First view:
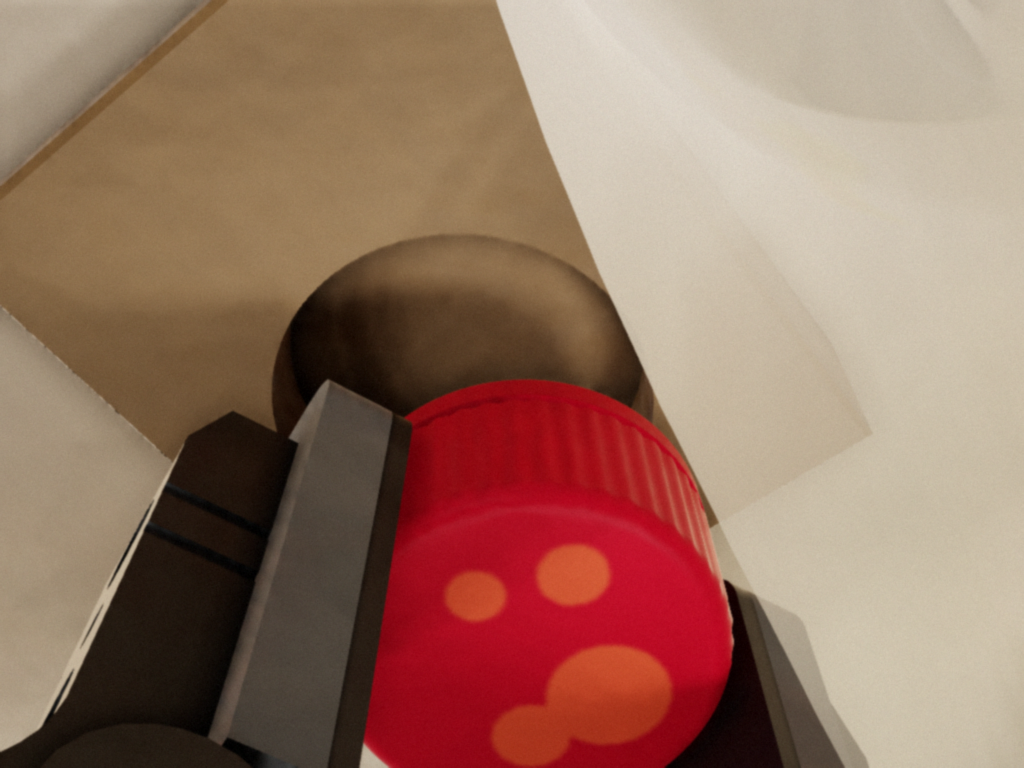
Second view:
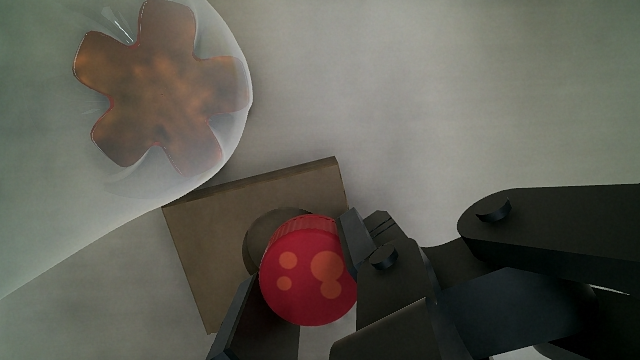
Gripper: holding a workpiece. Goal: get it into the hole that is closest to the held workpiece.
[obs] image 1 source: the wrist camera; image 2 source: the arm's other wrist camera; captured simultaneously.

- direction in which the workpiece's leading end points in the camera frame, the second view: [0.03, -0.16, 0.99]
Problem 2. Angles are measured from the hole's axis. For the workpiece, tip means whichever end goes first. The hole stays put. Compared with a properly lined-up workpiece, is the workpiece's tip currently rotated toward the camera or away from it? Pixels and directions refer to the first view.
The tip is rotated 4° away from the camera.
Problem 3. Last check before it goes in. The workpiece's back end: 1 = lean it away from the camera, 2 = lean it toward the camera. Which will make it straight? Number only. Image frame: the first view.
1
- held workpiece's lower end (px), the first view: (522, 540)
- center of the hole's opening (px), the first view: (462, 410)
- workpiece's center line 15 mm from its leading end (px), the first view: (527, 660)
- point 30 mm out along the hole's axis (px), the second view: (281, 300)
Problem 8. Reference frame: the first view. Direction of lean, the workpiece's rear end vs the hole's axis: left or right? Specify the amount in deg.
right, 1 degree
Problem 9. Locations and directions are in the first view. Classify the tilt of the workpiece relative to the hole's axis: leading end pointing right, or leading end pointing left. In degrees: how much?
left, 1 degree
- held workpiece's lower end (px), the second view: (312, 258)
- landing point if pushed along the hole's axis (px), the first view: (522, 473)
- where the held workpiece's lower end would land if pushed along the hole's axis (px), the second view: (312, 246)
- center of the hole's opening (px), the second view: (289, 252)
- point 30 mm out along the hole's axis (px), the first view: (441, 655)
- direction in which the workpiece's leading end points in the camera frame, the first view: [-0.02, -0.44, 0.90]
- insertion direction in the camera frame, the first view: [0.01, -0.50, 0.86]
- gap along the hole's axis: 9.6 mm
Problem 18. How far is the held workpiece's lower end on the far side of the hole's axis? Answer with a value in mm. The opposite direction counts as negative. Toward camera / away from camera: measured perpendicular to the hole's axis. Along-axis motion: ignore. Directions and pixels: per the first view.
+6.3
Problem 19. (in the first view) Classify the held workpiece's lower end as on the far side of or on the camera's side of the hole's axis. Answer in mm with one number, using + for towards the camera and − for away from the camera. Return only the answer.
-6.3
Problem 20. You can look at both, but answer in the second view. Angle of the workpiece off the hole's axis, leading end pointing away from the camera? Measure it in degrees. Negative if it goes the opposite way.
+3
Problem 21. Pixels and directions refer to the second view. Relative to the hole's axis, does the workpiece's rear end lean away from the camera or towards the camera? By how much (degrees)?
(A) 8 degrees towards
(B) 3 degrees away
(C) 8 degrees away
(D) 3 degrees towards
D
